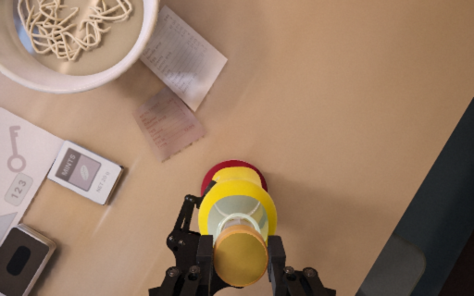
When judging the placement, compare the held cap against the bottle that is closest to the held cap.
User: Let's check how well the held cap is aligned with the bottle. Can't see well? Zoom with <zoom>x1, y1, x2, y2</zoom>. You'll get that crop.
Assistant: <zoom>200, 180, 300, 280</zoom>
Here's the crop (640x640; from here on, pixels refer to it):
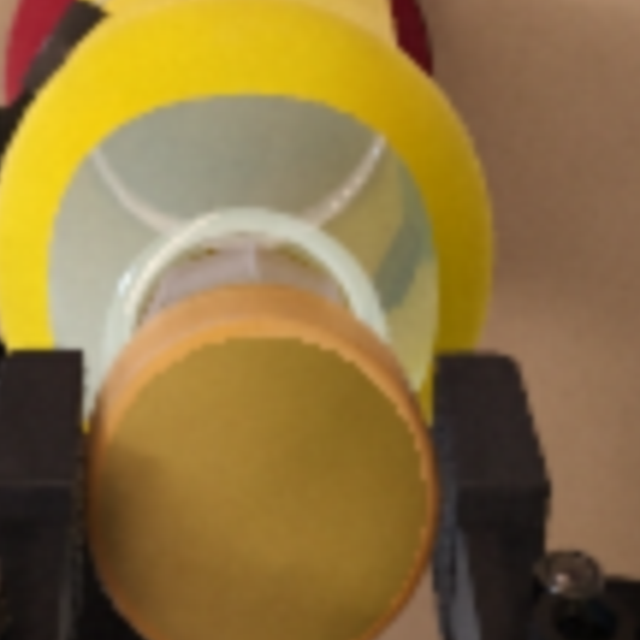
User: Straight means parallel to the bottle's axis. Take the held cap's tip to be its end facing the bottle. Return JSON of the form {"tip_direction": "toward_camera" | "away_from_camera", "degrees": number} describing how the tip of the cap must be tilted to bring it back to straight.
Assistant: {"tip_direction": "toward_camera", "degrees": 6}
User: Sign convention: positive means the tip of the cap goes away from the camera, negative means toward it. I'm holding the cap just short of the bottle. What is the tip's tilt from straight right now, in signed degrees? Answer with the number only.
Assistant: 6
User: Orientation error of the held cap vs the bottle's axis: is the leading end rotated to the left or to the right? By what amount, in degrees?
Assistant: left, 1°
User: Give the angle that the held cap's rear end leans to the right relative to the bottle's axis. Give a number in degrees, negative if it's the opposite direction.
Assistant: 1
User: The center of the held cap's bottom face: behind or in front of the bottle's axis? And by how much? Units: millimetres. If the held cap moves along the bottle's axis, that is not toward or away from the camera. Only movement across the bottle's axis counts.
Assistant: in front, 3 mm
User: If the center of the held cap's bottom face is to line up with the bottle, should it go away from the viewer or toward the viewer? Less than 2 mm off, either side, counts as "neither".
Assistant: away
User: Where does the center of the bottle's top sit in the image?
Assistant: [248, 390]
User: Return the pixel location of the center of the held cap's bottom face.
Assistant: [255, 455]
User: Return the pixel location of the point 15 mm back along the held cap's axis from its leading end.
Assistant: [262, 497]
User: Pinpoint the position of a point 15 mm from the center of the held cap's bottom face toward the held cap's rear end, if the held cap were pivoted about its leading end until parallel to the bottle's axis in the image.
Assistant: [259, 516]
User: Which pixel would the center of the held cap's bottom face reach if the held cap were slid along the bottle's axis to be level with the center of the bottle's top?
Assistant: [249, 364]
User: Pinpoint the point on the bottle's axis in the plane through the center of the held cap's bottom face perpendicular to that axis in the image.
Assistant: [253, 484]
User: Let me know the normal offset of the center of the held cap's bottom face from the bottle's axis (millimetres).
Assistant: 3 mm
